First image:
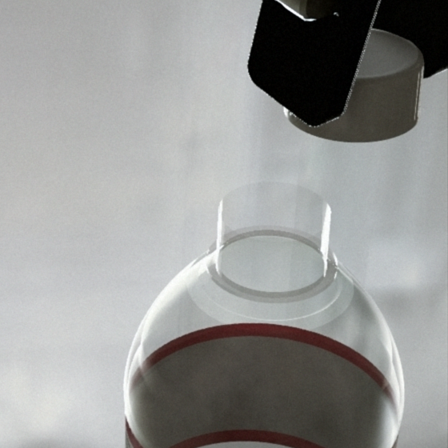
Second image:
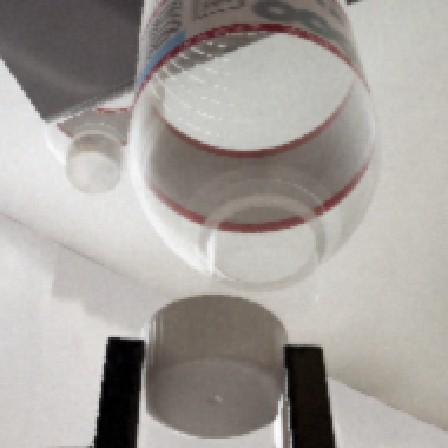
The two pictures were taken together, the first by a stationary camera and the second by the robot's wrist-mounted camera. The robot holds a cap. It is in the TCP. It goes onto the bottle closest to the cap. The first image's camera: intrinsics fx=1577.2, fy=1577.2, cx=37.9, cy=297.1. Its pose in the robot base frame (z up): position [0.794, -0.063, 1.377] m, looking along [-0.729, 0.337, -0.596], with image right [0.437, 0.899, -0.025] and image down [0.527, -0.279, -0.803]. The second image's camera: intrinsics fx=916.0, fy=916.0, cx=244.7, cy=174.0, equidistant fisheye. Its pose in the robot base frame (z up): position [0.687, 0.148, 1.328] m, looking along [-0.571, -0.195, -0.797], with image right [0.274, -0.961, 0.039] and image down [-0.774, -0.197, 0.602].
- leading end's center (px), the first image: [351, 110]
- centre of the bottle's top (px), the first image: [271, 259]
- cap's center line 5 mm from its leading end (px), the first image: [353, 88]
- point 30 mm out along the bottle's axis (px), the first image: [280, 141]
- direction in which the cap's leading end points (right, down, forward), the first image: [0.04, 0.83, 0.56]
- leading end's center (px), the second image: [214, 344]
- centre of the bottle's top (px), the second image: [262, 248]
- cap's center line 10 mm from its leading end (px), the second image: [214, 387]
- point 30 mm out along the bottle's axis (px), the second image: [270, 349]
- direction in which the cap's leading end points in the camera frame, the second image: [-0.02, -0.64, 0.77]
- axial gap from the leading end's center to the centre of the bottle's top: 36.7 mm
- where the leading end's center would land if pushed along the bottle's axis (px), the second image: [211, 218]
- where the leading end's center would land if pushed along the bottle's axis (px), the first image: [336, 256]

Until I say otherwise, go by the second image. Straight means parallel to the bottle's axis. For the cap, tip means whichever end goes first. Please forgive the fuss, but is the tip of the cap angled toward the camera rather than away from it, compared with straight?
Yes

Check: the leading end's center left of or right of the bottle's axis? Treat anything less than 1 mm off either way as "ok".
left

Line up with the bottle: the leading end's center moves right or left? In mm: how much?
right, 10.7 mm

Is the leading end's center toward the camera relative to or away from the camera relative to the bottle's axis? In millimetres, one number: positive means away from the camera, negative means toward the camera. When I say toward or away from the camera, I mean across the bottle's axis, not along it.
-9.5

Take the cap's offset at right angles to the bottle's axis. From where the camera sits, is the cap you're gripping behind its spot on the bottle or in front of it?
In front

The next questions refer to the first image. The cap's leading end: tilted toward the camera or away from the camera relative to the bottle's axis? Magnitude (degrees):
toward, 2 degrees

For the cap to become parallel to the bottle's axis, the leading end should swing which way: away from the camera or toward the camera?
away
